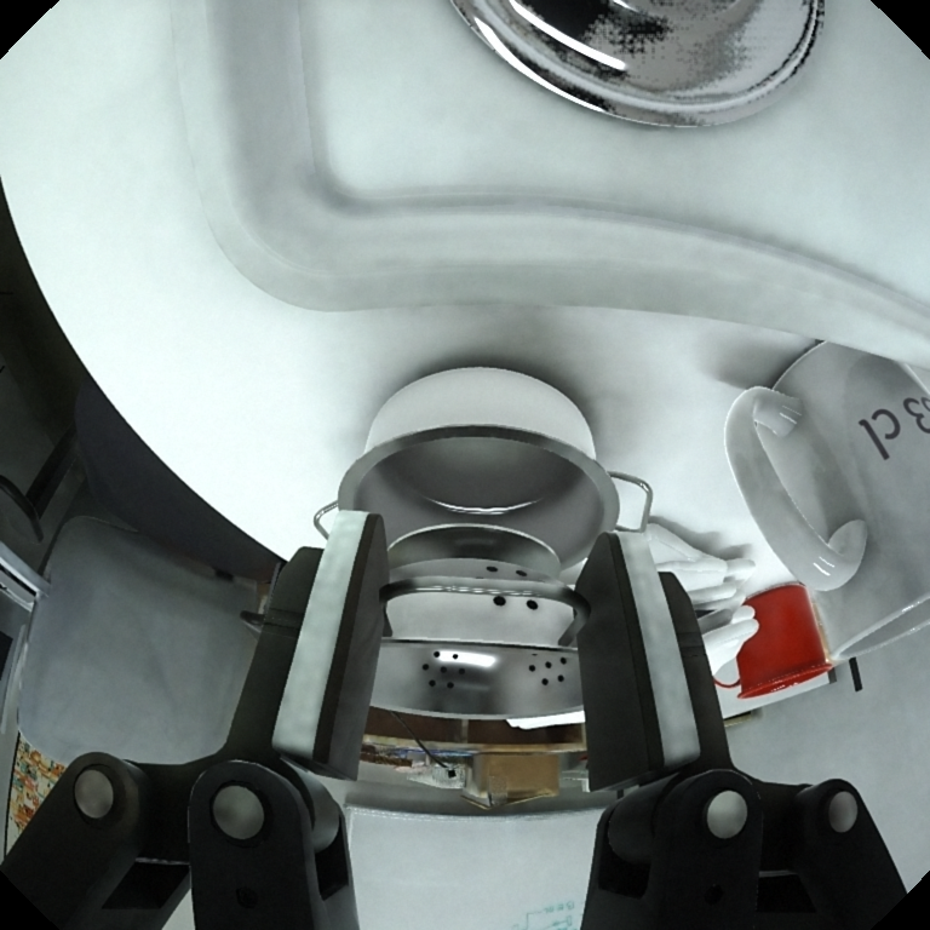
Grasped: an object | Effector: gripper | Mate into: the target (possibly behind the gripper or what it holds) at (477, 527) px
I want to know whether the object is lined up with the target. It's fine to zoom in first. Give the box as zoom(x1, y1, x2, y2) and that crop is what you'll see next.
zoom(210, 340, 660, 790)
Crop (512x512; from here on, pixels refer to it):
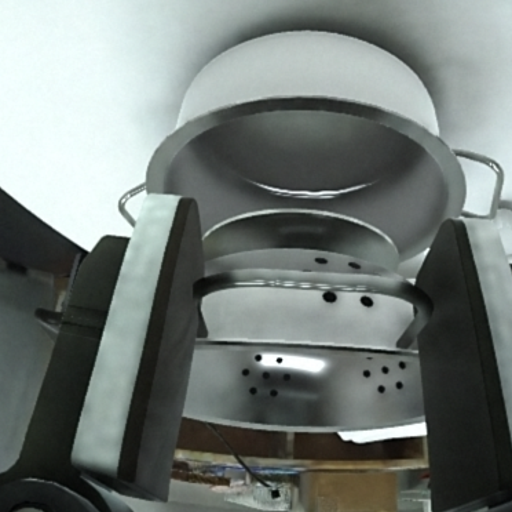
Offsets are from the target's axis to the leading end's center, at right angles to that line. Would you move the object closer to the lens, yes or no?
No
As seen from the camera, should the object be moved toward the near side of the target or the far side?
far
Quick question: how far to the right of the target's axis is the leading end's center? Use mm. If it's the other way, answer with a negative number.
-1.3
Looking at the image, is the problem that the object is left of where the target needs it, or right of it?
It's left of it.
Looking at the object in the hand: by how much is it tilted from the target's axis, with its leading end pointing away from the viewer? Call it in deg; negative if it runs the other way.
+1.4
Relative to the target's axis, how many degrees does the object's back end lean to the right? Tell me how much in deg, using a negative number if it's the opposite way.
-0.1
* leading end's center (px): x=298, y=264
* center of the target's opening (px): x=304, y=213
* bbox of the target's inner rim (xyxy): [161, 112, 449, 273]
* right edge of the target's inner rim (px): x=445, y=216
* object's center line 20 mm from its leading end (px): x=294, y=330
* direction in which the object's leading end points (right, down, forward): [0.05, -0.75, 0.66]
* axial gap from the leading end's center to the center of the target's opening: 20.0 mm
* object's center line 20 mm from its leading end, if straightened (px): x=294, y=331
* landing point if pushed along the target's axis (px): x=300, y=204
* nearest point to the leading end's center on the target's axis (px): x=302, y=271
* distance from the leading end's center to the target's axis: 4.8 mm
